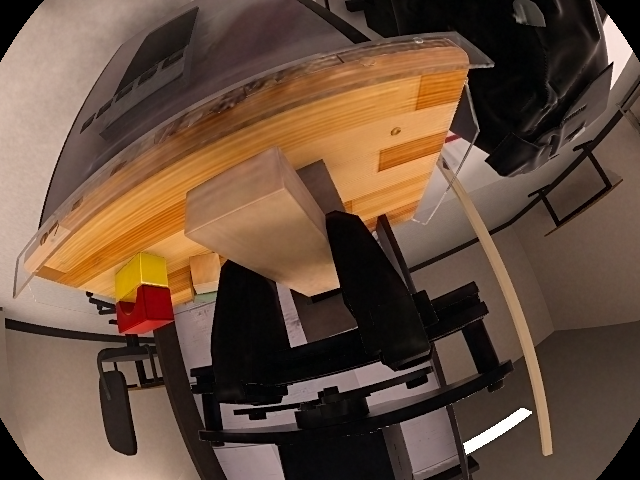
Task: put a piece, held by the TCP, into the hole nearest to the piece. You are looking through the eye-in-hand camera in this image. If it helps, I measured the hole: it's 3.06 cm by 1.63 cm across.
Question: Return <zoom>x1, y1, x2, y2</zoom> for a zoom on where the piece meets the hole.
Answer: <zoom>210, 170, 400, 360</zoom>
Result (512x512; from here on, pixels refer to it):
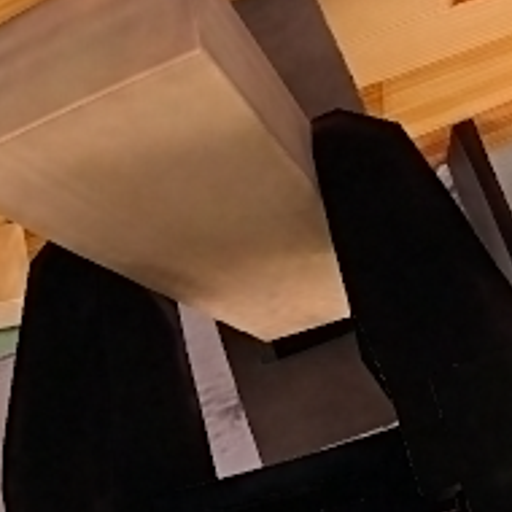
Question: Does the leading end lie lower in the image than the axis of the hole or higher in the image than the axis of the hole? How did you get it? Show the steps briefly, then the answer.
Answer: Leading end at [325, 288], hole at [318, 302]
Gap along the axis ≈ 1.7 mm
Pushed straight in, it lands at [326, 290]
Its miss has a component of 12.1 px up in the image
Scale that way ≈ 4.87 px/mm
Offset = 12.1 / 4.87 = 2.5 mm
Answer: higher
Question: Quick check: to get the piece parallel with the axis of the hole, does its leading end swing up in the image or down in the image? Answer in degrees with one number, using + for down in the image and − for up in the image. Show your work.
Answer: Leading end at [325, 288]
50 mm back along its center line: [225, 213]
If it were straight, that would be at [252, 229]
The difference has a component of 18.0 px up in the image
At about 7.32 px/mm, that's 18.0 / 7.32 = 2.5 mm
Its back end leans asin(2.5 / 50) = 3° that way, so its leading end points down in the image
Answer: -3
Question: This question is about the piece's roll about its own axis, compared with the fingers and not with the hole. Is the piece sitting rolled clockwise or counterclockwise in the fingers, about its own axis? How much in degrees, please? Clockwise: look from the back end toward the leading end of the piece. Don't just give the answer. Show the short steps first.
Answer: Across its leading end, its midline runs from [258, 309] to [393, 266]
Square in the fingers, that would run from [259, 312] to [392, 263]
So it's rolled about 3° clockwise
Answer: clockwise, 3°
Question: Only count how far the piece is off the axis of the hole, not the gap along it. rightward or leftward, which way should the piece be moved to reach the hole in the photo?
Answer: leftward
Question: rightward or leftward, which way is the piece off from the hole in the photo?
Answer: rightward
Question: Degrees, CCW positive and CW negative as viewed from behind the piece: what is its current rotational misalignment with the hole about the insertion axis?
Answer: -5°
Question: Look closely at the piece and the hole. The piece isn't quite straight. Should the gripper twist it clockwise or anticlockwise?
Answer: anticlockwise
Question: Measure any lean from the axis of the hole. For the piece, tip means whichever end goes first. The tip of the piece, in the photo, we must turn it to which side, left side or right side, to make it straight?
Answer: left
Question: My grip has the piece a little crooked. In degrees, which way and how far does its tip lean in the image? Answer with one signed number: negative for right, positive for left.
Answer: -4°
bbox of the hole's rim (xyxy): [238, 238, 403, 365]
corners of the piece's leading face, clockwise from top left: [251, 277], [383, 233], [403, 300], [266, 342]
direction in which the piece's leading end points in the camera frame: [0.30, 0.34, 0.89]
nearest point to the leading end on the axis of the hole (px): [317, 301]
